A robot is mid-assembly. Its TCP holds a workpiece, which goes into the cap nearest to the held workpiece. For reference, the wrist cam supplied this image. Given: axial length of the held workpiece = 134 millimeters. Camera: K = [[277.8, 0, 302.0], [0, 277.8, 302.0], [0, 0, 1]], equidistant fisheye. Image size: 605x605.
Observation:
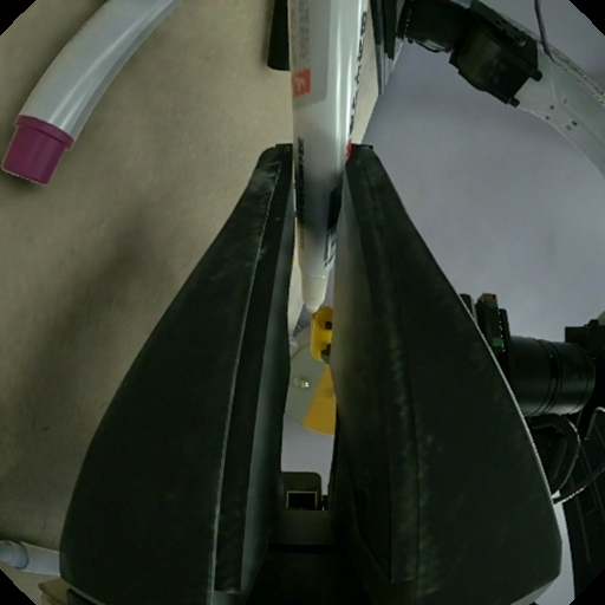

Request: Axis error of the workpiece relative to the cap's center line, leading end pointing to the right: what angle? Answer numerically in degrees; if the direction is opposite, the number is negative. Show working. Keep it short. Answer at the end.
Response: Leading end at [312, 312]
50 mm back along its center line: [317, 221]
If it were straight, that would be at [315, 221]
The difference has a component of 1.8 px to the right
At about 4.29 px/mm, that's 1.8 / 4.29 = 0.4 mm
Its tail end leans asin(0.4 / 50) = 0° that way
Answer: 0
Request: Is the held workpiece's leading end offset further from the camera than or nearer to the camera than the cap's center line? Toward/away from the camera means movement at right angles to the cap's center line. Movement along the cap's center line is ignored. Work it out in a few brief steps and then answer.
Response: Leading end at [312, 312], cap at [327, 318]
Gap along the axis ≈ 0.8 mm
Pushed straight in, it lands at [312, 313]
Its miss has a component of 3.2 px further from the camera
Scale that way ≈ 2.35 px/mm
Offset = 3.2 / 2.35 = 1.4 mm
Answer: Further
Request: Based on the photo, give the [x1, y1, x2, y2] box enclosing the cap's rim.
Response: [315, 307, 339, 329]
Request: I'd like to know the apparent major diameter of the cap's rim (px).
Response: 24
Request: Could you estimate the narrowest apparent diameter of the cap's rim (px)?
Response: 22
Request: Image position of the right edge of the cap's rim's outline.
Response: [339, 319]
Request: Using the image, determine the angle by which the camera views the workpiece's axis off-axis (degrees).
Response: 25
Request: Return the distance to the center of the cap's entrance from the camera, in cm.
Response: 10.8 cm
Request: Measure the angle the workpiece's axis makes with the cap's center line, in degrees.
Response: 1
